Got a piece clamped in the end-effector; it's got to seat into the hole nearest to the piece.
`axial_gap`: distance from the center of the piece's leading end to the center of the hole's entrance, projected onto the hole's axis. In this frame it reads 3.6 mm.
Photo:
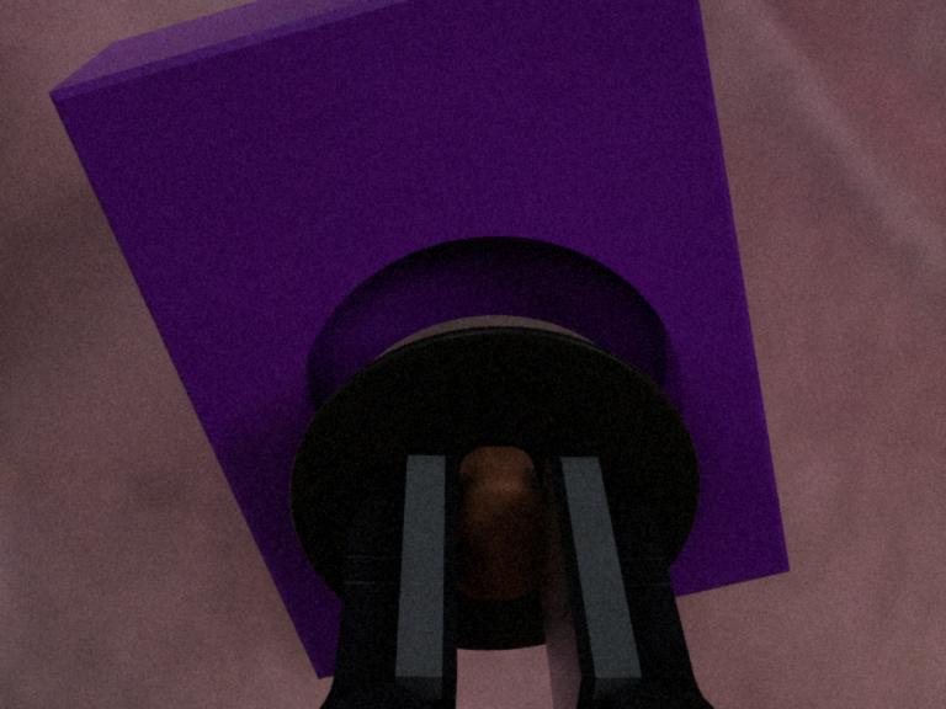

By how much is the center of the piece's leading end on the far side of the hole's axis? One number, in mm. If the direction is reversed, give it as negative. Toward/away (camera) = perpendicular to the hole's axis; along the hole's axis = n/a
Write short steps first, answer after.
Leading end at [491, 451], hole at [492, 415]
Gap along the axis ≈ 3.6 mm
Pushed straight in, it lands at [490, 439]
Its miss has a component of 23.1 px away from the camera
Scale that way ≈ 5.33 px/mm
Offset = 23.1 / 5.33 = 4.3 mm
So: 4.3
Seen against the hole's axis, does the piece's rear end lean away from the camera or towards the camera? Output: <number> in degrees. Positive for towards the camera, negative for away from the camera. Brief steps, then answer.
If it were straight, the piece would be seen about 33° from end-on
It's seen about 37° from end-on
Its rear end leans 37 - 33 = 4° away from the camera, so its leading end points towards the camera
So: -4
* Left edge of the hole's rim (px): [301, 434]
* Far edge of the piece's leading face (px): [503, 569]
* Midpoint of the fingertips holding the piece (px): [501, 539]
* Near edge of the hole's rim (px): [474, 237]
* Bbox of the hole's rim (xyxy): [298, 236, 681, 567]
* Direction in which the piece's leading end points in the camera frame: [-0.03, -0.52, 0.85]
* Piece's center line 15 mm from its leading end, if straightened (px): [497, 508]
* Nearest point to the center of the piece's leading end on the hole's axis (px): [493, 427]
